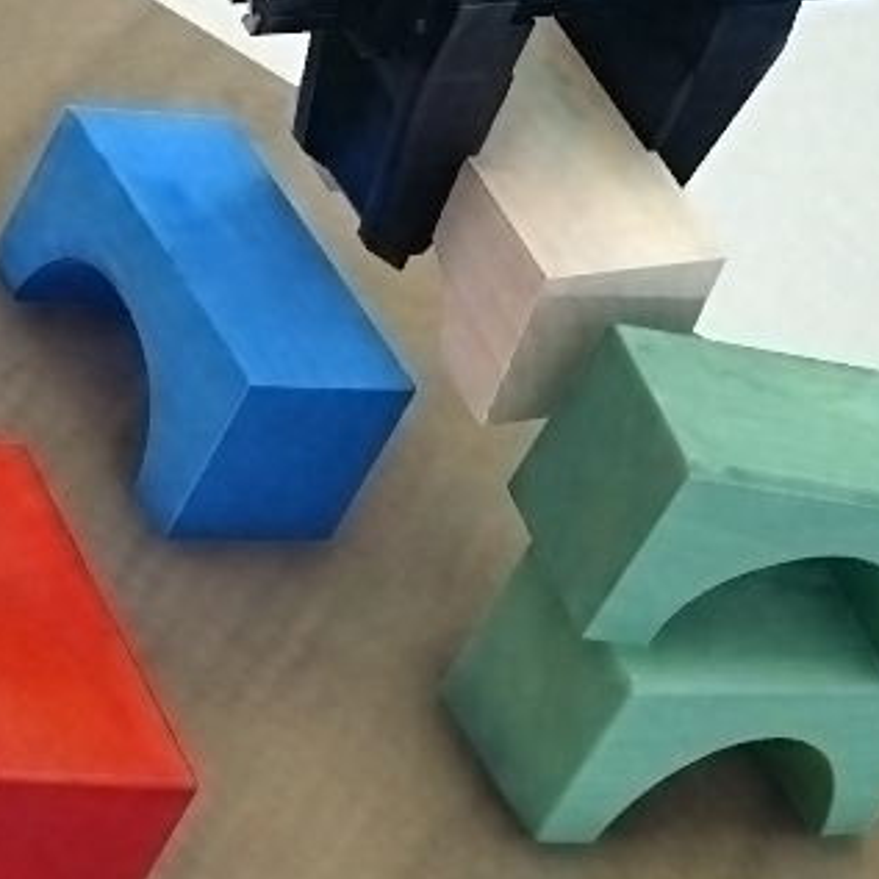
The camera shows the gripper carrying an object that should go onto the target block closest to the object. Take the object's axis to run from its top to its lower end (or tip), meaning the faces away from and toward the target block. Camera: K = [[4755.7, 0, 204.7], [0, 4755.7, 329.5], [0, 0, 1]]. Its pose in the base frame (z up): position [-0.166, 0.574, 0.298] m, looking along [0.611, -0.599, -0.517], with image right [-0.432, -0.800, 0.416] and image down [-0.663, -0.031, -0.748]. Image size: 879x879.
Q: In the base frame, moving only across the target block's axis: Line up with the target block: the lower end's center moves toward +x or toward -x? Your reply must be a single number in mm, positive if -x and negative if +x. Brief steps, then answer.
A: Move to the right ≈ -28.8 mm, along [-0.72, -0.70, 0.00]
Move further from the camera ≈ -11.0 mm, along [0.70, -0.72, 0.00]
x: -28.8 × -0.72 + -11.0 × 0.7 = 13.0 mm
Final answer: -13.0
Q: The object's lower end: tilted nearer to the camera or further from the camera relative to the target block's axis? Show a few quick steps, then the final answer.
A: If it were straight, the object would be seen about 61° from end-on
It's seen about 51° from end-on
Its top leans 61 - 51 = 10° nearer to the camera, so its lower end points further from the camera
Final answer: further
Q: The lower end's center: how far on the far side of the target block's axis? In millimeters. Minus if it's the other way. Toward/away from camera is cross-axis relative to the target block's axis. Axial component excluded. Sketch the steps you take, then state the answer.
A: Lower end at x=470, y=260, target block at x=240, y=244
Gap along the axis ≈ 9.6 mm
Pushed straight on, it lands at x=439, y=312
Its miss has a component of 39.4 px further from the camera
Scale that way ≈ 3.57 px/mm
Offset = 39.4 / 3.57 = 11.0 mm
Final answer: 11.0
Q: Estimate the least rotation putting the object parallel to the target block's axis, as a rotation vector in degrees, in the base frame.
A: [11, 3, 0]
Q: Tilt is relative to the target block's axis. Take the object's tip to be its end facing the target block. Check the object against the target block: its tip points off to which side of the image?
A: Right
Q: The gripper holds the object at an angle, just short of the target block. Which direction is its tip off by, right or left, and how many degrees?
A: Right, 5 degrees
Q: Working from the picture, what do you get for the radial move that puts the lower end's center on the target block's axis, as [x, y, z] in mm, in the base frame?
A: [12.9, 28.0, 0.0]
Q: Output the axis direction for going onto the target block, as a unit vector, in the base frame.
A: [0.00, 0.00, -1.00]
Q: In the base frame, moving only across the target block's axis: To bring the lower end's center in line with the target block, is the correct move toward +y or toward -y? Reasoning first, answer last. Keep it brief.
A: Move to the right ≈ -28.8 mm, along [-0.72, -0.70, 0.00]
Move further from the camera ≈ -11.0 mm, along [0.70, -0.72, 0.00]
y: -28.8 × -0.7 + -11.0 × -0.72 = 28.1 mm
Final answer: +y
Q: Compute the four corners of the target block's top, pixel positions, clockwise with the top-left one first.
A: x=63, y=101, x=233, y=113, x=422, y=390, x=248, y=385
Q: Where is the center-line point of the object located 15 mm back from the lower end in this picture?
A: x=504, y=182
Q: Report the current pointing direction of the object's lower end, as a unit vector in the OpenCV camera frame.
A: [-0.28, 0.71, 0.65]
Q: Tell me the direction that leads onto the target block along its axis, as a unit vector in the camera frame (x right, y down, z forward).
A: [-0.42, 0.75, 0.52]
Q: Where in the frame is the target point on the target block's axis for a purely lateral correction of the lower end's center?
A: x=270, y=190
